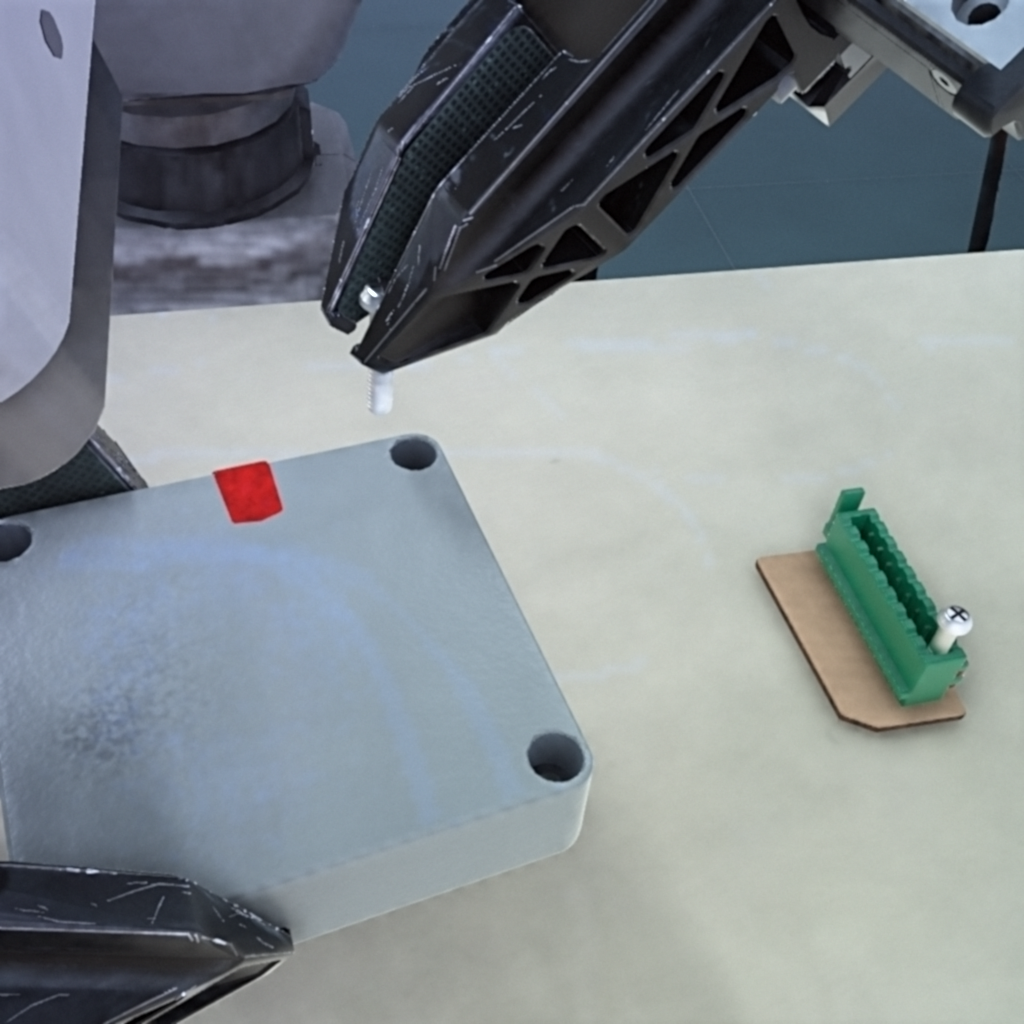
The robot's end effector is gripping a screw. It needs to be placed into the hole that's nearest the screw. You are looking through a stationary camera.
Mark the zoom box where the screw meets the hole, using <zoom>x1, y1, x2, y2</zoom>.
<zoom>270, 230, 550, 510</zoom>
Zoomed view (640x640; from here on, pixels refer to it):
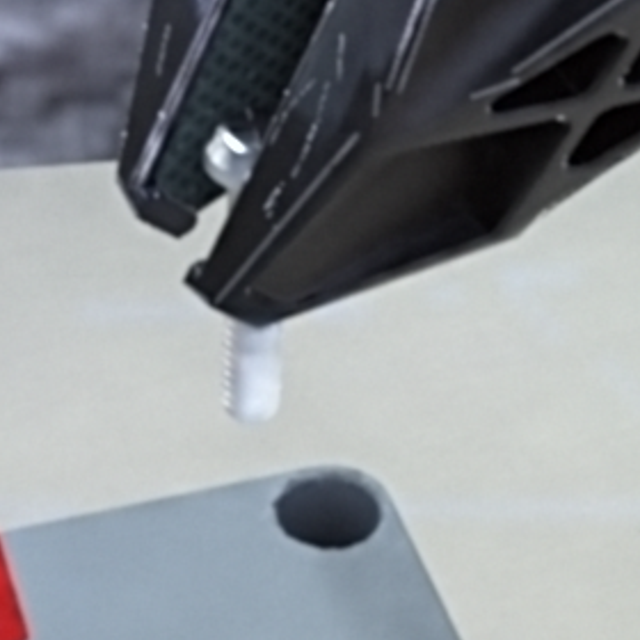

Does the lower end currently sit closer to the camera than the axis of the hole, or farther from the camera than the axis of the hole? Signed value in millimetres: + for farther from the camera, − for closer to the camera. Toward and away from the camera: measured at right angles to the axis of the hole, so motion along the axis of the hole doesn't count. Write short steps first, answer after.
Lower end at (250, 410), hole at (329, 510)
Gap along the axis ≈ 12.1 mm
Pushed straight in, it lands at (251, 527)
Its miss has a component of 17.7 px closer to the camera
Scale that way ≈ 9.25 px/mm
Offset = 17.7 / 9.25 = 1.9 mm
Answer: -1.9

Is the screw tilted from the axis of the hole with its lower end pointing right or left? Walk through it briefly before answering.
Lower end at (250, 410)
20 mm back along its center line: (257, 176)
If it were straight, that would be at (246, 189)
The difference has a component of 10.7 px right
At about 14.97 px/mm, that's 10.7 / 14.97 = 0.7 mm
Its back end leans asin(0.7 / 20) = 2° that way, so its lower end points left
Answer: Left

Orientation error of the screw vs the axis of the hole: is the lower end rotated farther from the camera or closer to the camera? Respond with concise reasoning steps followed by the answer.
If it were straight, the screw would be seen about 47° from end-on
It's seen about 52° from end-on
Its back end leans 52 - 47 = 5° farther from the camera, so its lower end points closer to the camera
Answer: Closer

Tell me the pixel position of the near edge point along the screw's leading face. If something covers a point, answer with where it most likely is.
(249, 428)

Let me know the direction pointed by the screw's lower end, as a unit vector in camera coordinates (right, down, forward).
[-0.10, 0.73, 0.68]

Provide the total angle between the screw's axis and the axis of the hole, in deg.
5
